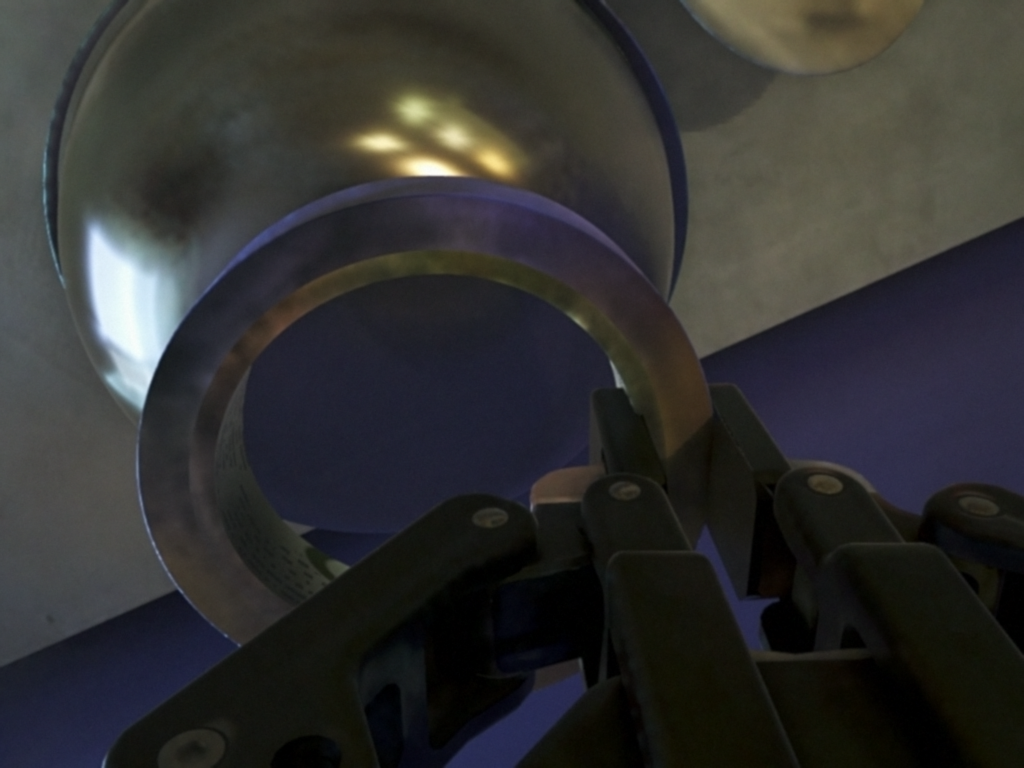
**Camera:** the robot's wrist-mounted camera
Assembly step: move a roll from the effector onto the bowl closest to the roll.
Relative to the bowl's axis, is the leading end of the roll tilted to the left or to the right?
right
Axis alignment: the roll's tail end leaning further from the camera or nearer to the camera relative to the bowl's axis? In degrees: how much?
13 deg nearer
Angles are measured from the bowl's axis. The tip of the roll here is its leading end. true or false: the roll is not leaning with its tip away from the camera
false
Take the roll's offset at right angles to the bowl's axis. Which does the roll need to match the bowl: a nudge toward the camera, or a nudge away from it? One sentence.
It needs a nudge away from the camera.
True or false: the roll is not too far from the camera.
True
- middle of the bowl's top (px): [375, 379]
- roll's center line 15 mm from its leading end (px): [429, 461]
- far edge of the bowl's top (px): [379, 513]
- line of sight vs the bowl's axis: 33 deg
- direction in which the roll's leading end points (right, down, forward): [-0.03, -0.36, 0.93]
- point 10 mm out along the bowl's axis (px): [374, 402]
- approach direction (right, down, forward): [-0.10, -0.56, 0.82]
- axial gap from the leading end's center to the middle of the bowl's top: 52.1 mm
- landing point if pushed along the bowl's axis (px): [425, 296]
